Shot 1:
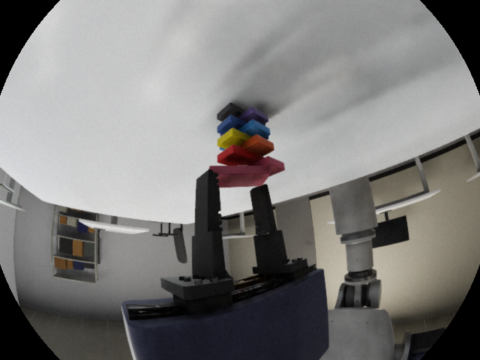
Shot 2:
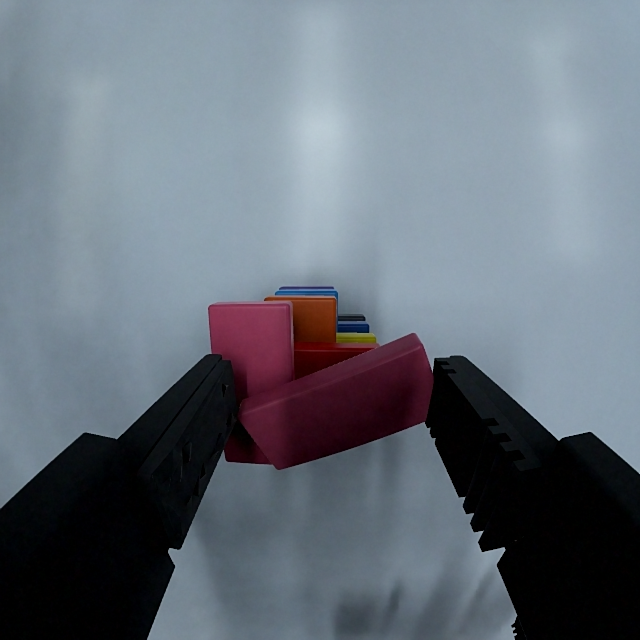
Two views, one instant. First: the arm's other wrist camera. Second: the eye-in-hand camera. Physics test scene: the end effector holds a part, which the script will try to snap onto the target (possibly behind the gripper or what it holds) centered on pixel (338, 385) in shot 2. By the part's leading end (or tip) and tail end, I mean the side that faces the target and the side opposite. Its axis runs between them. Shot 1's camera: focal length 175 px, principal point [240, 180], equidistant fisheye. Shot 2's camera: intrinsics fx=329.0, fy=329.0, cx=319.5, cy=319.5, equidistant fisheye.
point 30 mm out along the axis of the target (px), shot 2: [343, 448]
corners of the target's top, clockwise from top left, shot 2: [293, 346], [385, 348], [380, 419], [294, 418]
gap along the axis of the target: 9 mm
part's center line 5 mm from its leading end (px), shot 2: [341, 413]
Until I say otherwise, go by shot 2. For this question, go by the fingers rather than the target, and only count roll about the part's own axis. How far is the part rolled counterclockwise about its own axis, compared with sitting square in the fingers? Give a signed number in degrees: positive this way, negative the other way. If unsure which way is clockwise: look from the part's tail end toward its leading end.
+25
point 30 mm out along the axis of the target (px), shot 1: [238, 201]
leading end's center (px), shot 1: [237, 172]
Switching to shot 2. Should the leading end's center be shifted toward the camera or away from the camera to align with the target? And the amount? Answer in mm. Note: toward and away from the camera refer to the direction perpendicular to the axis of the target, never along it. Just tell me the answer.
0 mm
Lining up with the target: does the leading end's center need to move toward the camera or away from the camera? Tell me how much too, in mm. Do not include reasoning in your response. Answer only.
0 mm
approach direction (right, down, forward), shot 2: [0.02, -0.18, 0.98]
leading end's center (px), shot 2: [340, 400]
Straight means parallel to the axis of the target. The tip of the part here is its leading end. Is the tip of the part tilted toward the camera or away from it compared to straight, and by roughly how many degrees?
Toward the camera, 11°
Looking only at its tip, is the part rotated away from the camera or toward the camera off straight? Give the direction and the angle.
Toward the camera, 11°
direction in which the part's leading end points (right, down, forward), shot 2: [0.02, -0.37, 0.93]
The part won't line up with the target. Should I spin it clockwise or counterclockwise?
Spin it 26° clockwise.
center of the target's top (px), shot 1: [236, 161]
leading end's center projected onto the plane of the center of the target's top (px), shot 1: [236, 161]
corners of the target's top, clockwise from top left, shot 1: [216, 162], [233, 152], [257, 161], [239, 169]
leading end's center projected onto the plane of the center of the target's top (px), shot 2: [339, 386]
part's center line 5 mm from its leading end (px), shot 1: [238, 178]
